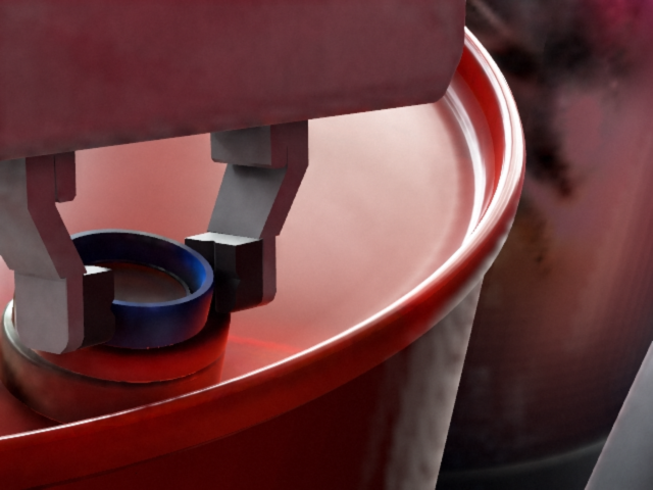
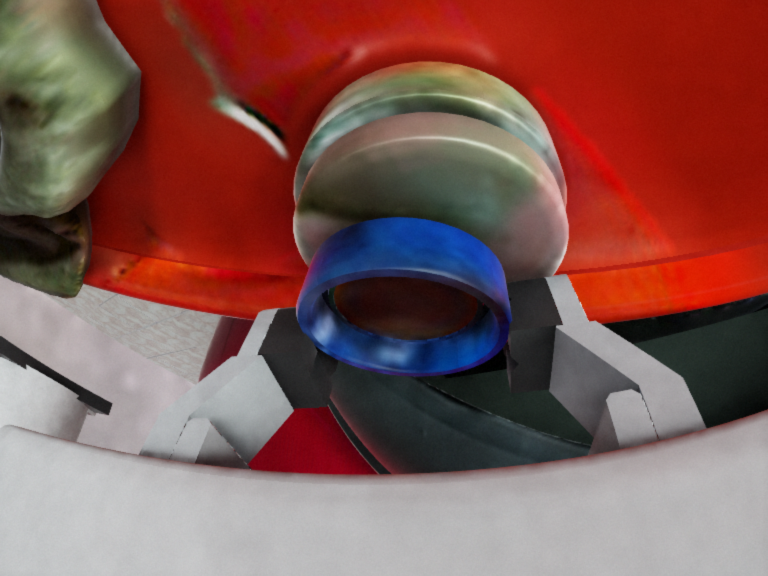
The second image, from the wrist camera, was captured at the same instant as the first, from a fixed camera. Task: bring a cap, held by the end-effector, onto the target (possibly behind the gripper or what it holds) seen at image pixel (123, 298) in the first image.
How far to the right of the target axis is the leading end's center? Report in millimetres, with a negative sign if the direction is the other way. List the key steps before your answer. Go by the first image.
Leading end at (125, 310), target at (123, 298)
Gap along the axis ≈ 1.5 mm
Pushed straight on, it lands at (124, 315)
Its miss has a component of 2.6 px right
Scale that way ≈ 4.1 px/mm
Offset = 2.6 / 4.1 = 0.6 mm
=> 0.6
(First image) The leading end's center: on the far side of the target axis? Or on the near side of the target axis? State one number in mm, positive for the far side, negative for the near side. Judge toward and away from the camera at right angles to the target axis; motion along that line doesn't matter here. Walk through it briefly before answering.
The first image: leading end at (125, 310), target at (123, 298)
The second image: leading end at (407, 283), target at (429, 255)
Let g be the gap along the axis, d the offset away from the first image's camera, and s the offset to the right in the first image
s ≈ 0.6 mm
In the first image it looks -2.7 mm out along the axis: 0.88 g + 0.47 d = -2.7
In the second image it looks 5.9 mm out along the axis: 0.77 g - 0.53 d + 0.36 s = 5.9
Solving: g = 1.5 mm, d = -8.5 mm
=> -8.5
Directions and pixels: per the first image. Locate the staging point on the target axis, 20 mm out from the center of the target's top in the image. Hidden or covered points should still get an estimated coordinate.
(133, 226)
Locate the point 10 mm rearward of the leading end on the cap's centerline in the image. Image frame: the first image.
(129, 273)
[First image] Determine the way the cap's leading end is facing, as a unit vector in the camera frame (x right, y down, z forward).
[-0.16, 0.89, 0.43]
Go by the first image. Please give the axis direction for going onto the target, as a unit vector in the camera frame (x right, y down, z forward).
[-0.16, 0.89, 0.43]
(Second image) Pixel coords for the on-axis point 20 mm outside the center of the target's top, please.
(424, 349)
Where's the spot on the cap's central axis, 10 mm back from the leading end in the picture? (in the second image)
(403, 325)
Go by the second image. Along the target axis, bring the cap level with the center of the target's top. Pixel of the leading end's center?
(407, 277)
